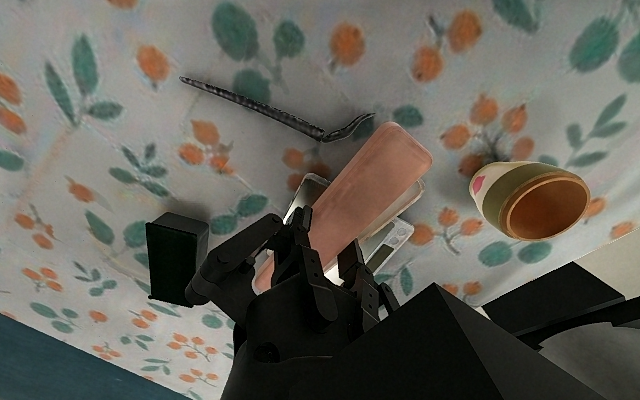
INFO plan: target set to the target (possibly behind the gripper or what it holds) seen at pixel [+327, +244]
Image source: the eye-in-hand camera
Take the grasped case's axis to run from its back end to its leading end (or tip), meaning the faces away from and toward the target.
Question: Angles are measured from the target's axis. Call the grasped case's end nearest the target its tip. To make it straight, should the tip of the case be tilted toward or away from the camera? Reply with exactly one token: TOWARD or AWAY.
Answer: AWAY
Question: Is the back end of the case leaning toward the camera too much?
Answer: No
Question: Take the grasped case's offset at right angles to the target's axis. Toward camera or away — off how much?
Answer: 25.8 mm toward the camera.
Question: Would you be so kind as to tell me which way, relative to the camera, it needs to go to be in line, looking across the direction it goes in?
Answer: Away from the camera
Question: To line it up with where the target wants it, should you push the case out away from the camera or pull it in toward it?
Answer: Push out
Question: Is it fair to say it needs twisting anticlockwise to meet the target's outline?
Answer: No
